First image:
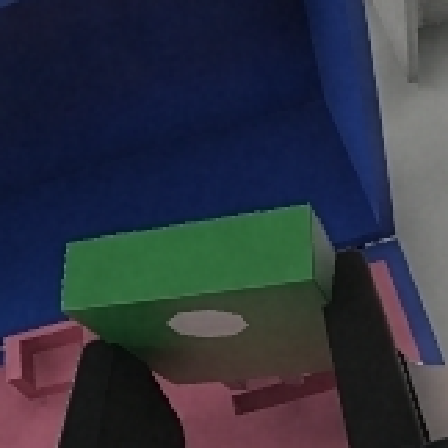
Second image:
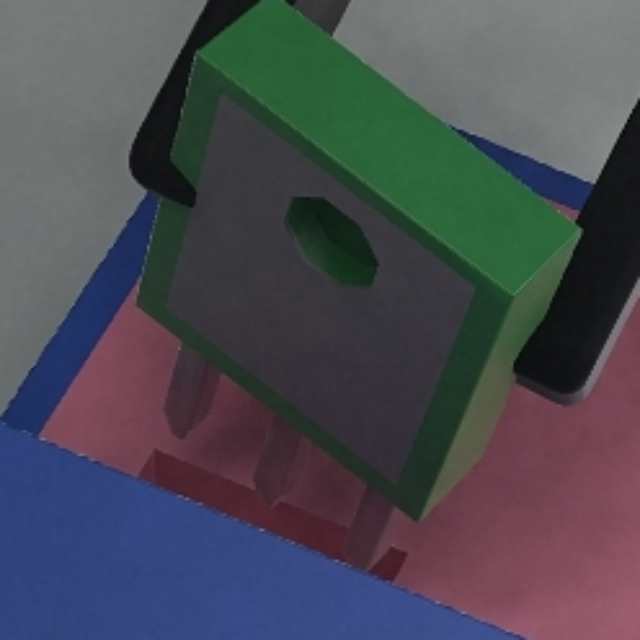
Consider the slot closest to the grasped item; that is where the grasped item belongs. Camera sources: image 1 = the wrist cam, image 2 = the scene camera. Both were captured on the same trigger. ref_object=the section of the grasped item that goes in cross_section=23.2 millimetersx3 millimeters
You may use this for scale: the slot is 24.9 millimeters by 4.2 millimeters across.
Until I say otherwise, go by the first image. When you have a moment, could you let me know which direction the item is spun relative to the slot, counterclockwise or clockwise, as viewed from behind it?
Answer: Clockwise

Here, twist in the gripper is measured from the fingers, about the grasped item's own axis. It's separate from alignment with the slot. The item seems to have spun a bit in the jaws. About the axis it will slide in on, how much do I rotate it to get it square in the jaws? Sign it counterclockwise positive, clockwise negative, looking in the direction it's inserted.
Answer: 13°

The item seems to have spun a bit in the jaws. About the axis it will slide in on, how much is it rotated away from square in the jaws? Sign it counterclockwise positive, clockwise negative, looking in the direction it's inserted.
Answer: -13°

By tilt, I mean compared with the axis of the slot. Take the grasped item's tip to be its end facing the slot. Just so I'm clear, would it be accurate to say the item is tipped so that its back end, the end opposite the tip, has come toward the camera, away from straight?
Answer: Yes

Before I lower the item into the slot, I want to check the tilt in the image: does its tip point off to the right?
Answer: Yes

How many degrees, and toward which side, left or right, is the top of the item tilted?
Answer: 8 degrees, left
